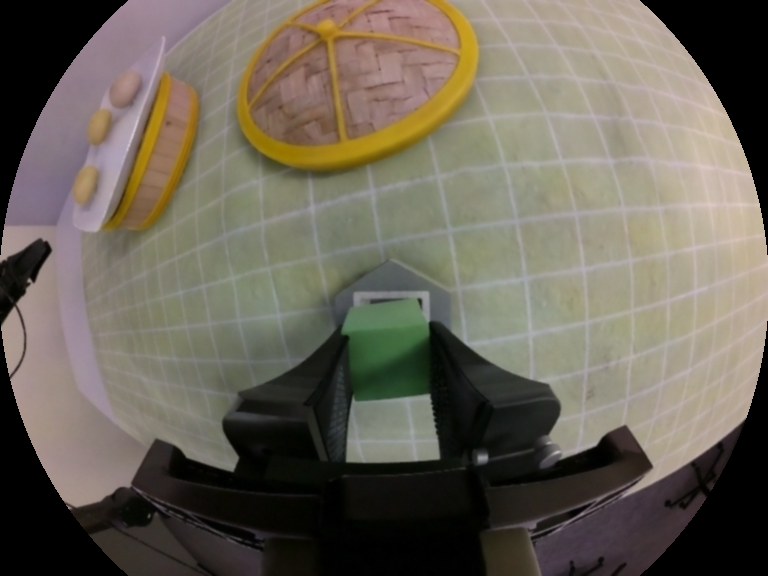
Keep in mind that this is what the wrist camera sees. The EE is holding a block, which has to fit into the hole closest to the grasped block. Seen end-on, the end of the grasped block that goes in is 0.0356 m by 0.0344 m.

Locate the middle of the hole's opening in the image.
[391, 328]
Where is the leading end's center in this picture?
[387, 332]
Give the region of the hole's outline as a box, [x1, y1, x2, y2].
[359, 297, 423, 358]
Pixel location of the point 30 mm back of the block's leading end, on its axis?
[389, 360]
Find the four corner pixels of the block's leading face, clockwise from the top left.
[348, 306], [417, 297], [422, 356], [359, 364]
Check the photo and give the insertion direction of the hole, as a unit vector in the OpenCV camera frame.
[0.22, -0.10, 0.97]
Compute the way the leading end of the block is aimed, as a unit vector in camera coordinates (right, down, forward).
[-0.02, -0.23, 0.97]
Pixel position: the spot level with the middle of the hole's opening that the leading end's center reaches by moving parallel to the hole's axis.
[393, 325]
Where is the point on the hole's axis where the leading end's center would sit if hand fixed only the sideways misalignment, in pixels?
[385, 336]
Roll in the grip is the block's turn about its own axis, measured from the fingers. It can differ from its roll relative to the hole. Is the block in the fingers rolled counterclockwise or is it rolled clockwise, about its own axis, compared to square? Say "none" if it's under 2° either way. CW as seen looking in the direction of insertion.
Counterclockwise
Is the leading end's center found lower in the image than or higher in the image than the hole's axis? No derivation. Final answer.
Higher
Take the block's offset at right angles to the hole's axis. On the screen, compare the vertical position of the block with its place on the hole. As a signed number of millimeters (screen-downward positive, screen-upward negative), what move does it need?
+2 mm
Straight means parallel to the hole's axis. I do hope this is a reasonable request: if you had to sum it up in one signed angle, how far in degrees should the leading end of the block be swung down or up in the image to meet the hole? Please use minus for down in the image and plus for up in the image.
-7.5°
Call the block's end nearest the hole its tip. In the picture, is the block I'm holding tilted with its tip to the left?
Yes
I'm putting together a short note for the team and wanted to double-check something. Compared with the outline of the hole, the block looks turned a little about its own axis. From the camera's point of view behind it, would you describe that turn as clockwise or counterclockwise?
Counterclockwise
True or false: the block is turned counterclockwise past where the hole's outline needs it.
True
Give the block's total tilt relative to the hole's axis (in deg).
15.8°
